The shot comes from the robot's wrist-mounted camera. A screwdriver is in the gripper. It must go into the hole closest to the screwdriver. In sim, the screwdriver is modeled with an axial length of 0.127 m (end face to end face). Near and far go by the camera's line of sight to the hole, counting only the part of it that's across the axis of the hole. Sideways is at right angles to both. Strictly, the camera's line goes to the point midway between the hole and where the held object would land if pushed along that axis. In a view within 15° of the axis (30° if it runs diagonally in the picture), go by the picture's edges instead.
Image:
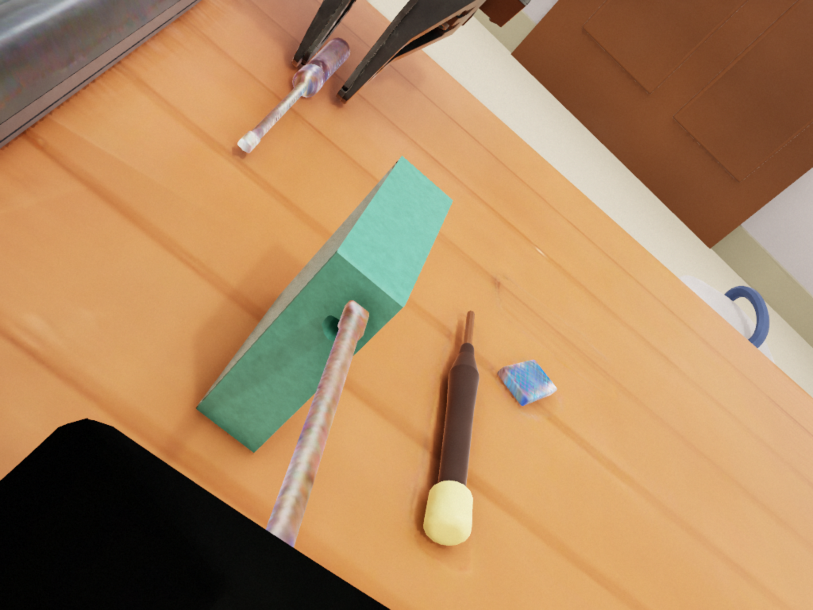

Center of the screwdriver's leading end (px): (357, 309)
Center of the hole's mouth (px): (335, 330)
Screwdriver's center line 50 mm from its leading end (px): (309, 452)
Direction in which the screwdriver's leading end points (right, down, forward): [0.09, -0.42, 0.90]
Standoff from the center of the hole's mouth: 3.7 mm
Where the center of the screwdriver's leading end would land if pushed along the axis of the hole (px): (362, 300)
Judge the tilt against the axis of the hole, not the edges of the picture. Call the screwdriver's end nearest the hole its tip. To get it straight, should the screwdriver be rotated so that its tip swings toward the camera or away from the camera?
Toward the camera
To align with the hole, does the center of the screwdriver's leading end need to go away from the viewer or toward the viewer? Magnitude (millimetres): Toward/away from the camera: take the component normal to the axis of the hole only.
Away, 10.2 mm
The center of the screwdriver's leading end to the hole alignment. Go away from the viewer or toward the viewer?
Away
